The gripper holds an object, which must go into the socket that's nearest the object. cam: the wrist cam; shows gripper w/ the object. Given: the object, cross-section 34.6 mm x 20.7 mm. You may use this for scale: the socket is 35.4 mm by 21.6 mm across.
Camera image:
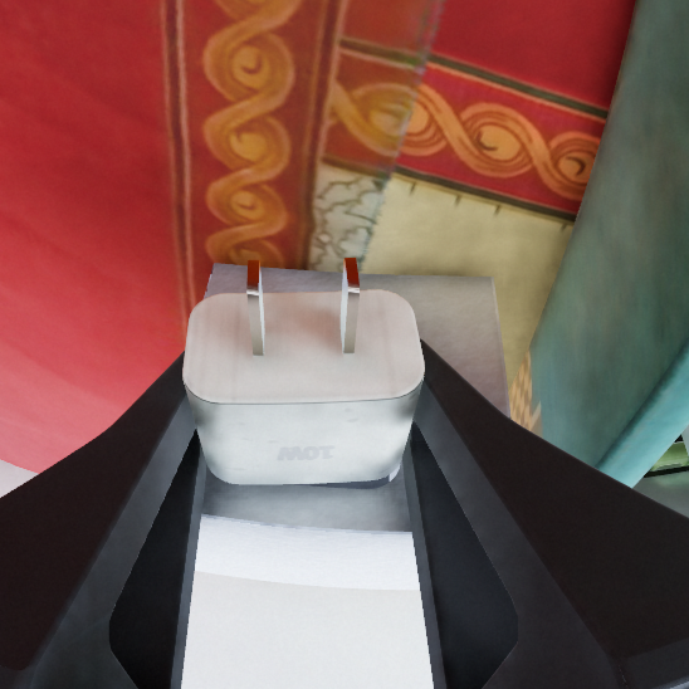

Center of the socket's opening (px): x=304, y=433
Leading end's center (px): x=303, y=436
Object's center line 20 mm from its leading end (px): x=303, y=380
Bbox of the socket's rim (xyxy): [206, 380, 401, 489]
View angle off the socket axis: 26°
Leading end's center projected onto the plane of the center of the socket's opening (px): x=303, y=440
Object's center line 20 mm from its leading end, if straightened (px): x=300, y=382
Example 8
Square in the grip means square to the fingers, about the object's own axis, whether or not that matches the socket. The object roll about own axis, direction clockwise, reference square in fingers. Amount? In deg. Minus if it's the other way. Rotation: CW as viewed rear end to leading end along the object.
-1
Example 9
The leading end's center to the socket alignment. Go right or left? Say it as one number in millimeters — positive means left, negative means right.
-0.2
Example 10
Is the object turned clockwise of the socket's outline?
No.
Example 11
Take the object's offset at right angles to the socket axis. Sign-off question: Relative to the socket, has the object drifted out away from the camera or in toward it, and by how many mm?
In toward the camera, 1.5 mm
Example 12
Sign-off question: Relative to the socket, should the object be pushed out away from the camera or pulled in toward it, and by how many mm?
Out away from the camera, 1.5 mm
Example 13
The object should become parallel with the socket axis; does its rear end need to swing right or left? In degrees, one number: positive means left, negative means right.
1
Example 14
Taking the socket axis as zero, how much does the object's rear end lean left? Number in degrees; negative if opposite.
-1
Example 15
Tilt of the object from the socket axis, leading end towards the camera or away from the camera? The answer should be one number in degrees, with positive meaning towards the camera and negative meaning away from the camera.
1
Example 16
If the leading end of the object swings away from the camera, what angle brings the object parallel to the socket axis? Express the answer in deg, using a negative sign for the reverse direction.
1
